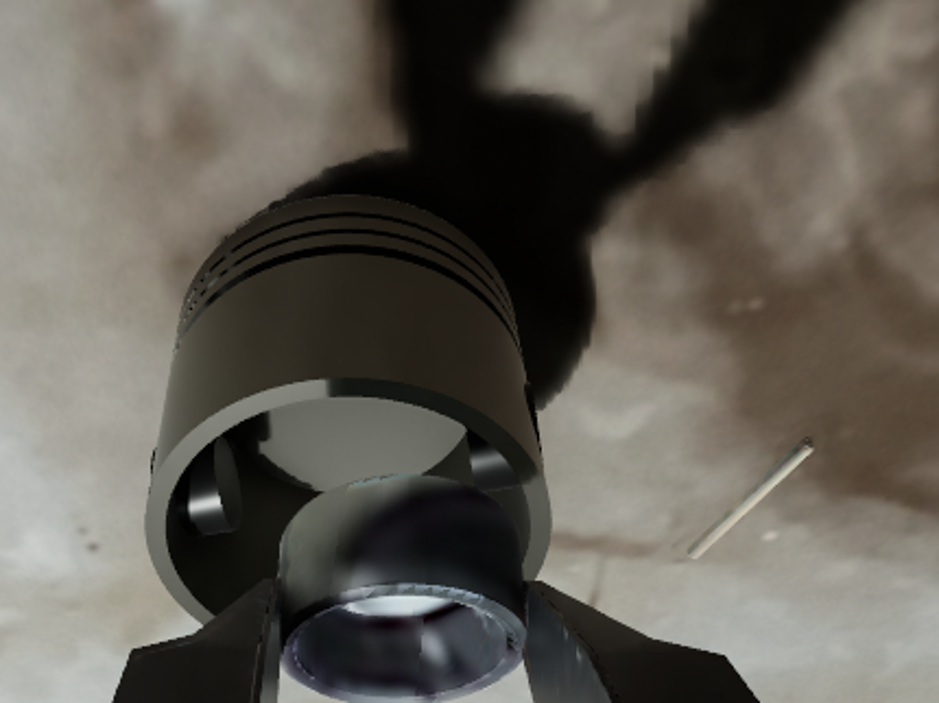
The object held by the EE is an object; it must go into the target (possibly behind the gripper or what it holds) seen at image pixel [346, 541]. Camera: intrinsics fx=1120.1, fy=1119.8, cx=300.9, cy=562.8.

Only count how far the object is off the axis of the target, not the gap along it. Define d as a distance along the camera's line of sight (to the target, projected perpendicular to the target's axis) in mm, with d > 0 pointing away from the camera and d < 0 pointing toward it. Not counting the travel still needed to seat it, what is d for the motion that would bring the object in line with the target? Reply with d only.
21
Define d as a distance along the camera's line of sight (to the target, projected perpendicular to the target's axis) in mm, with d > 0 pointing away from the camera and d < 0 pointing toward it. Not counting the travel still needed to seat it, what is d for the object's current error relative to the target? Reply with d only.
-21
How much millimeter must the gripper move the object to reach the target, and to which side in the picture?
7 mm to the left
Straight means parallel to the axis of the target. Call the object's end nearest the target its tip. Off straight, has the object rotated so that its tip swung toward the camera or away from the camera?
Toward the camera
